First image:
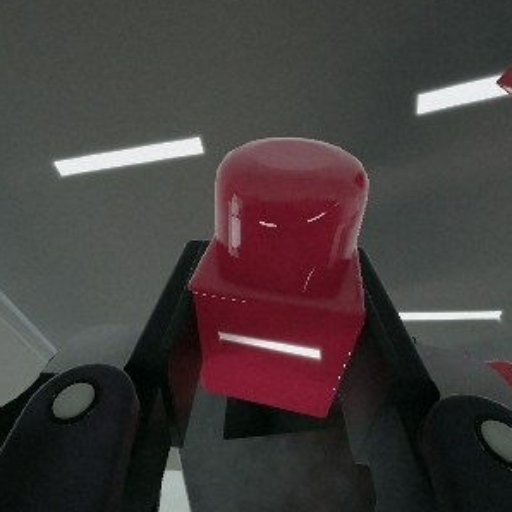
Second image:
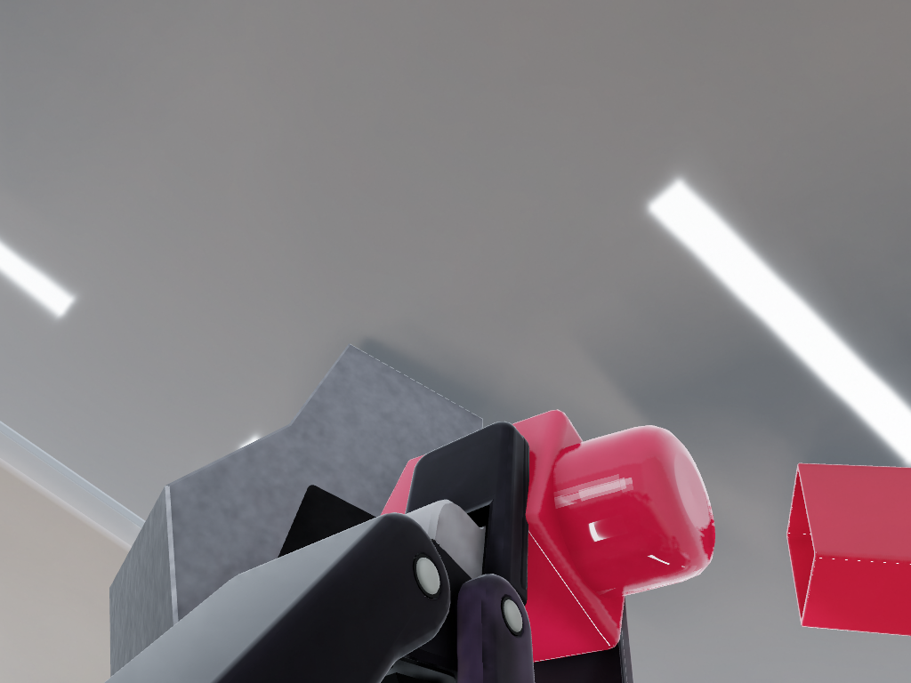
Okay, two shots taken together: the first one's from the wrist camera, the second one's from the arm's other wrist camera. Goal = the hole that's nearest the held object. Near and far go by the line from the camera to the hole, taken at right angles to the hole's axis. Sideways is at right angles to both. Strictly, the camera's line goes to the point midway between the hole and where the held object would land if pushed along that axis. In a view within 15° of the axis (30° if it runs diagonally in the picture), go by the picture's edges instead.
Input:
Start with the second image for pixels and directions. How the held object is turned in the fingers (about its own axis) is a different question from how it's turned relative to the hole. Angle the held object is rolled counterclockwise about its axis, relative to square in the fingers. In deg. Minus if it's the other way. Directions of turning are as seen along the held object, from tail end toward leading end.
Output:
-8.2

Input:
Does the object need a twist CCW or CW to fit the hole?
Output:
It needs a 9.2° twist CCW.

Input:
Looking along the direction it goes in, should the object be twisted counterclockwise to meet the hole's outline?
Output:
Yes.

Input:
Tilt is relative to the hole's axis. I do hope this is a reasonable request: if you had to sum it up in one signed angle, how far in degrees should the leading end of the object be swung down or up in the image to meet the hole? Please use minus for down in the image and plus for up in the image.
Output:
-22.3°

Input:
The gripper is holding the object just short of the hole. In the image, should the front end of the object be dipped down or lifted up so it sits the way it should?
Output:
down

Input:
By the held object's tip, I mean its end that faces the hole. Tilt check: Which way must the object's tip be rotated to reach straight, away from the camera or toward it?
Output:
The tip must be rotated 10.5° away from the camera.

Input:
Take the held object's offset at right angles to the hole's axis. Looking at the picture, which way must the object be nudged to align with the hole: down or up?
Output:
Up

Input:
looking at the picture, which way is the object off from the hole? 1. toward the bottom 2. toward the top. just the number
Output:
1
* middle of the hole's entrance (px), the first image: (273, 379)
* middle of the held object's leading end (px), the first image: (270, 349)
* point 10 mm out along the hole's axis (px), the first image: (262, 363)
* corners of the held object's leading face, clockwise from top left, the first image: (231, 300), (326, 316), (326, 419), (200, 390)
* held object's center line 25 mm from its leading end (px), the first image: (277, 288)
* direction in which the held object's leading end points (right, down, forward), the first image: [0.00, 0.79, 0.62]
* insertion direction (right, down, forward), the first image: [0.41, 0.74, 0.53]
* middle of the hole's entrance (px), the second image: (353, 577)
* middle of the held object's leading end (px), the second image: (426, 563)
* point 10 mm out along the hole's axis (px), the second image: (373, 557)
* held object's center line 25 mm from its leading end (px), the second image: (530, 535)
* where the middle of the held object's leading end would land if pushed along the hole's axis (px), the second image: (378, 607)
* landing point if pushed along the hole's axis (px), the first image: (294, 387)
